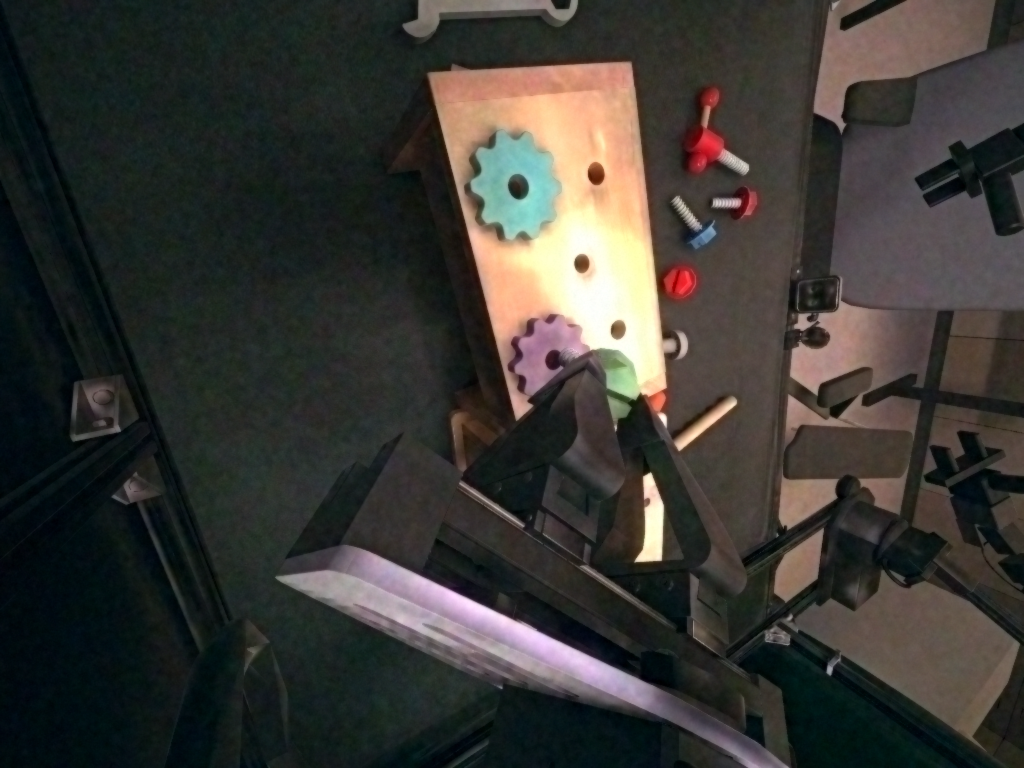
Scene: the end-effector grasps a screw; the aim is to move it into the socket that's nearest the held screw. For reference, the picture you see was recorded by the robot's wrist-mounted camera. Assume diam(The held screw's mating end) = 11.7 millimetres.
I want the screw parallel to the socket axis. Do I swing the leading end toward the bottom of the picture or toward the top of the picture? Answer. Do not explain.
Down
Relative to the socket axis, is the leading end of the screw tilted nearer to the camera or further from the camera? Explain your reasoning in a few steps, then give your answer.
Leading end at (567, 356)
50 mm back along its center line: (603, 387)
If it were straight, that would be at (631, 370)
The difference has a component of 18.6 px nearer to the camera
At about 1.66 px/mm, that's 18.6 / 1.66 = 11.2 mm
Its back end leans asin(11.2 / 50) = 13° that way, so its leading end points further from the camera
=> Further
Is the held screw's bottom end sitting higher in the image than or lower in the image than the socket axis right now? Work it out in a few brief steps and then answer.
Leading end at (567, 356), socket at (554, 359)
Gap along the axis ≈ 12.3 mm
Pushed straight in, it lands at (555, 353)
Its miss has a component of 6.6 px toward the top of the picture
Scale that way ≈ 1.7 px/mm
Offset = 6.6 / 1.7 = 3.9 mm
=> Higher
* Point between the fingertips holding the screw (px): (616, 374)
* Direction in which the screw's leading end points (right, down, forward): [-0.20, -0.34, 0.92]
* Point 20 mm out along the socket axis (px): (574, 365)
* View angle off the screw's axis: 25°
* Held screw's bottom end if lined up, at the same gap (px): (566, 363)
